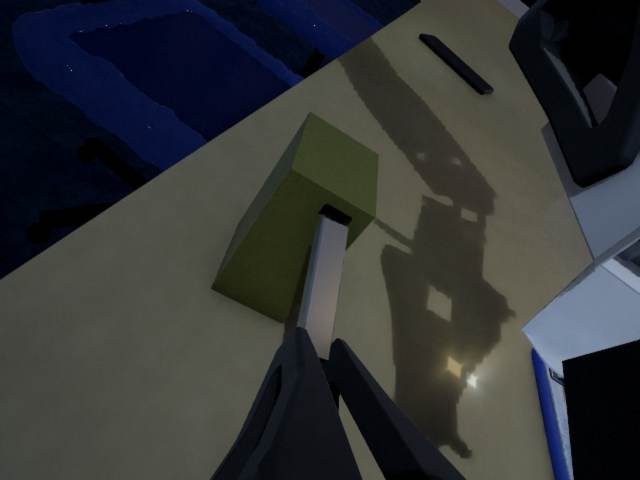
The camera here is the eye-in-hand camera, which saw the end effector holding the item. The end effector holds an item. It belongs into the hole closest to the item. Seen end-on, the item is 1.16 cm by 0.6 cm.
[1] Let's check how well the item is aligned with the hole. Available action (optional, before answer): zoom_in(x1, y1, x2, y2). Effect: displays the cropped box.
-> zoom_in(230, 160, 390, 320)
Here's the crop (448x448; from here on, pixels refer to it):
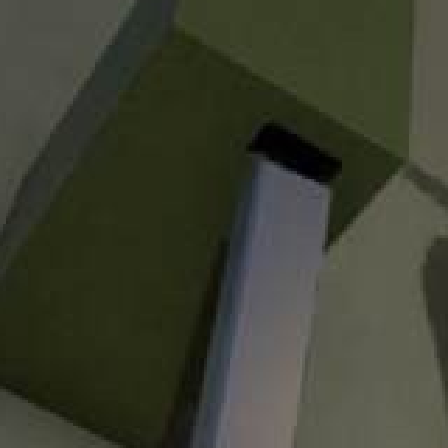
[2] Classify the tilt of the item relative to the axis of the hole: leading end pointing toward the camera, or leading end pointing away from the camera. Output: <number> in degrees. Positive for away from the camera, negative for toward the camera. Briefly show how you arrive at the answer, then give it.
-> If it were straight, the item would be seen about 37° from end-on
It's seen about 57° from end-on
Its rear end leans 57 - 37 = 20° away from the camera, so its leading end points toward the camera
Final answer: -20
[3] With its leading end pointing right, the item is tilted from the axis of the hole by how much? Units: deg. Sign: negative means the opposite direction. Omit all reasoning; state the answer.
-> 0
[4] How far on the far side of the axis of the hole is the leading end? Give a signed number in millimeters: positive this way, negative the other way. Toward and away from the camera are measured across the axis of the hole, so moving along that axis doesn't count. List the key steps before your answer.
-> Leading end at x=288, y=184, hole at x=293, y=159
Gap along the axis ≈ 6.5 mm
Pushed straight in, it lands at x=292, y=157
Its miss has a component of 1.6 px toward the camera
Scale that way ≈ 5.72 px/mm
Offset = 1.6 / 5.72 = 0.3 mm
Final answer: -0.3
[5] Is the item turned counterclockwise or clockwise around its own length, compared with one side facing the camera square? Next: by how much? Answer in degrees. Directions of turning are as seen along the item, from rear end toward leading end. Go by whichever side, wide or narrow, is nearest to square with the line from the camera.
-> clockwise, 23°
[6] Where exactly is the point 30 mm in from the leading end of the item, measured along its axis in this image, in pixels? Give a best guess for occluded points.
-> x=255, y=378
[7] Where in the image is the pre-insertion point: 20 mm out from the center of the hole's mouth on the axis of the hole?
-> x=279, y=246
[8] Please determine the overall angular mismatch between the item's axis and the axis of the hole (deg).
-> 20°
